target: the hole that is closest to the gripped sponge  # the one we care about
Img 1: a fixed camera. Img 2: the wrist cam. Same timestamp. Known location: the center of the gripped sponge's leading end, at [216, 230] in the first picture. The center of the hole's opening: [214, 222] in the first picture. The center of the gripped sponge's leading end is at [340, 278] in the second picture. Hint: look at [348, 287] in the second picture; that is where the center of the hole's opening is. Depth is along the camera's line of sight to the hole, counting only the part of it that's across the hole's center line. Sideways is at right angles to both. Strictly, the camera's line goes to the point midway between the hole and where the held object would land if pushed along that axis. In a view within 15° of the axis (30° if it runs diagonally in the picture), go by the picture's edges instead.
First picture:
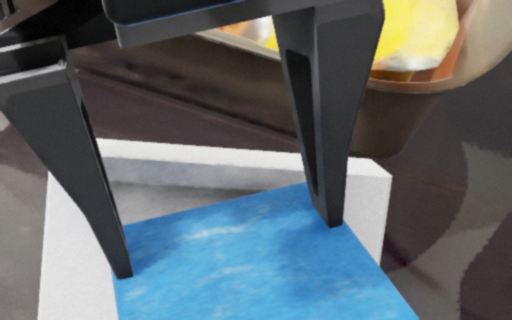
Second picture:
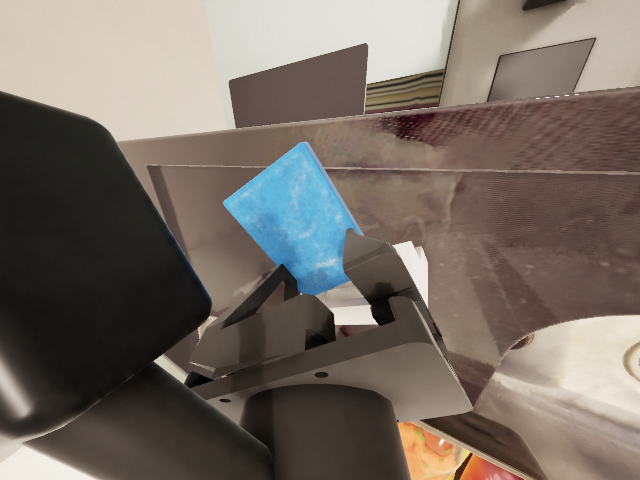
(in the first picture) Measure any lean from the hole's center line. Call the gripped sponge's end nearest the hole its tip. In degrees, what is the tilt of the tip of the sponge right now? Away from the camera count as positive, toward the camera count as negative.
-4.7°
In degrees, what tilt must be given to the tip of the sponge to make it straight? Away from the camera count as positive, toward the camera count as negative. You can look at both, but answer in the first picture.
+4.7°
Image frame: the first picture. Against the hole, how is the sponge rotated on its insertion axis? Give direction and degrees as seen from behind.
Anticlockwise 17.7°
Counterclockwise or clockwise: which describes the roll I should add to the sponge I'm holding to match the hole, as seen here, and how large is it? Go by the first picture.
Clockwise, 17.7°.
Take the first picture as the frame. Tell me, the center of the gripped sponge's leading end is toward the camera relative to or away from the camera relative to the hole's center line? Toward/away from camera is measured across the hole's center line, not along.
Toward
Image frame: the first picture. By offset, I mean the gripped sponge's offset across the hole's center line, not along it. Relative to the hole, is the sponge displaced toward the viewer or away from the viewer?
Toward the viewer
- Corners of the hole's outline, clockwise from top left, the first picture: [107, 179], [324, 194], [315, 262], [101, 250]
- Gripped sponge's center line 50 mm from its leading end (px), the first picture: [242, 291]
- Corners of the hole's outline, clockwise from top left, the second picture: [319, 282], [388, 269], [387, 294], [312, 302]
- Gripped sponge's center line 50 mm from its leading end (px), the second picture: [309, 235]
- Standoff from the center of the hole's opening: 16 mm
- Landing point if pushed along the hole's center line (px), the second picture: [349, 288]
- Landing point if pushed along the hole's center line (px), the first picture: [210, 217]
